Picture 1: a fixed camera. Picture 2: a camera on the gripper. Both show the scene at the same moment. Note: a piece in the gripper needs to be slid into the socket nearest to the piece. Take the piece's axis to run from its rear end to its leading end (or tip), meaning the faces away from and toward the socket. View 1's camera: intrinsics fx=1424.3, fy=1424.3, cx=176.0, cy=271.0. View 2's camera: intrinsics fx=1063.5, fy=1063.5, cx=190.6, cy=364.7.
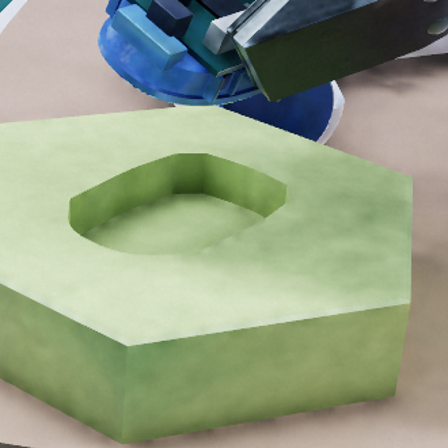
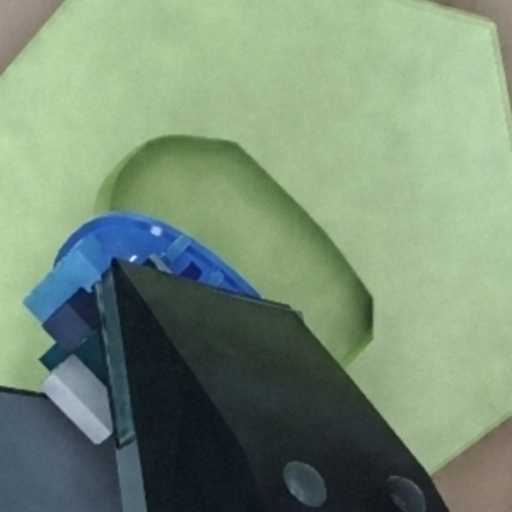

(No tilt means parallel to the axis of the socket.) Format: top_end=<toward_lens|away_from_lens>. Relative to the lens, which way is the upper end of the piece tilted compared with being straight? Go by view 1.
top_end=toward_lens
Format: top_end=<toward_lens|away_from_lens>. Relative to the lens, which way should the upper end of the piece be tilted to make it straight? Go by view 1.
top_end=away_from_lens
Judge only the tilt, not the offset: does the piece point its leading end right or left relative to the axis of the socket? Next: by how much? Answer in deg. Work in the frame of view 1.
17° left
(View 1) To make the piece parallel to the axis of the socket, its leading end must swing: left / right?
right
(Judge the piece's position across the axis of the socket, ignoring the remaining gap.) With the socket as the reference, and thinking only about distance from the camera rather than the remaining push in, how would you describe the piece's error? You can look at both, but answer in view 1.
Further from the camera than the target
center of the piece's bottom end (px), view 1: [193, 55]
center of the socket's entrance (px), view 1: [176, 202]
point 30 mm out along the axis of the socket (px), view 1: [186, 68]
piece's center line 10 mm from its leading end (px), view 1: [211, 15]
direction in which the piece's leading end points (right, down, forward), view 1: [-0.34, 0.69, 0.64]
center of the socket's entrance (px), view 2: [224, 275]
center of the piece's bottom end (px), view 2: [200, 347]
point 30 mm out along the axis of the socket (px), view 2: [184, 330]
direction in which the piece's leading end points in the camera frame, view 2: [0.45, -0.54, 0.71]
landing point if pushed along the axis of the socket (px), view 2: [240, 286]
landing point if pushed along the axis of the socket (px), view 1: [183, 197]
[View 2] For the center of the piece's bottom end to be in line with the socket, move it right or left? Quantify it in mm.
2.6 mm left
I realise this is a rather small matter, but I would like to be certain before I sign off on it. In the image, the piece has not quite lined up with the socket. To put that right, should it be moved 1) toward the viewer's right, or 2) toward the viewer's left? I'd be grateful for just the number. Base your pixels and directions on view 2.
2
